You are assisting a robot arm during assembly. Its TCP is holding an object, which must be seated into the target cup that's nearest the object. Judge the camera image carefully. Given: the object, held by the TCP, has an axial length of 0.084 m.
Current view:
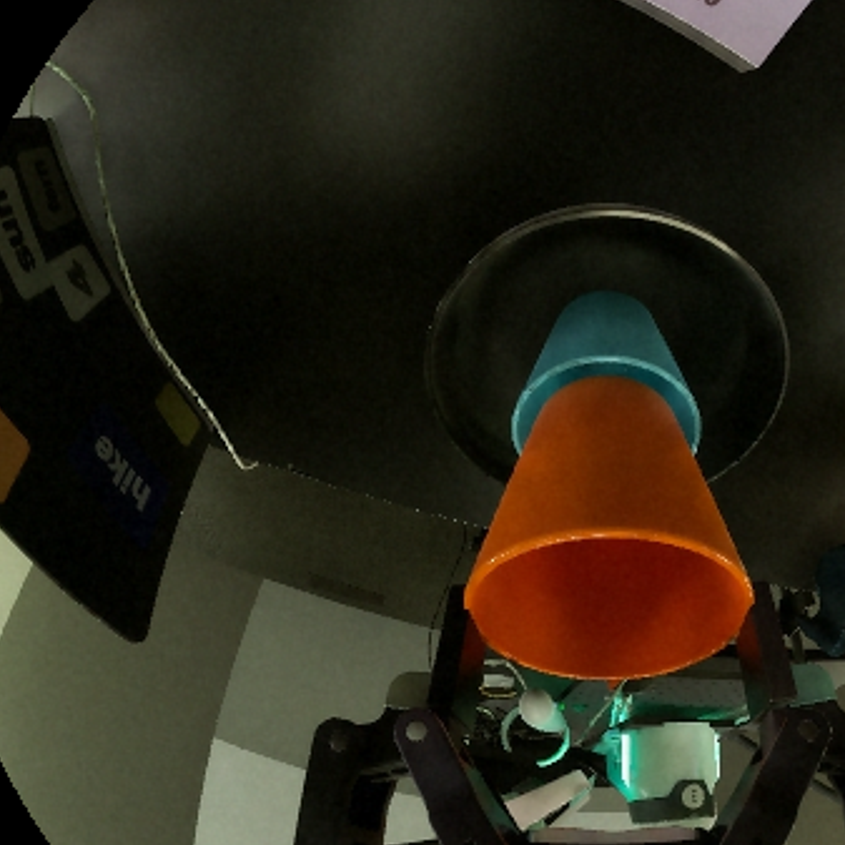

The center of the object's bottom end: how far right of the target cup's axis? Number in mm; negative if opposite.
-0.1
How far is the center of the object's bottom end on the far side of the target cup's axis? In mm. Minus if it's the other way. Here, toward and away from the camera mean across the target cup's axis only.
-7.6
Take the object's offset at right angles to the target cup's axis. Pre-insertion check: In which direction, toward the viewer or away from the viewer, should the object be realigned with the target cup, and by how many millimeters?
Away from the viewer, 7.6 mm
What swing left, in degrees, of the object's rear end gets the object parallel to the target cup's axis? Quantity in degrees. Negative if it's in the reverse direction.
0
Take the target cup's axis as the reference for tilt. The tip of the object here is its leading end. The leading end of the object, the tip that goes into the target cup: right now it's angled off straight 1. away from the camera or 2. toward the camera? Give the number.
1
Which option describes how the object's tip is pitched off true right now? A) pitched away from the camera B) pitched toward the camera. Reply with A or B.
A
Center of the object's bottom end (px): (606, 433)
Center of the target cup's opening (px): (606, 437)
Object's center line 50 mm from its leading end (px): (607, 531)
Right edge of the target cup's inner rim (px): (695, 436)
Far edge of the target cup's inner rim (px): (607, 496)
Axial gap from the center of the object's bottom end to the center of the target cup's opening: 6.1 mm
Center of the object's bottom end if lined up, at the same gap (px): (606, 447)
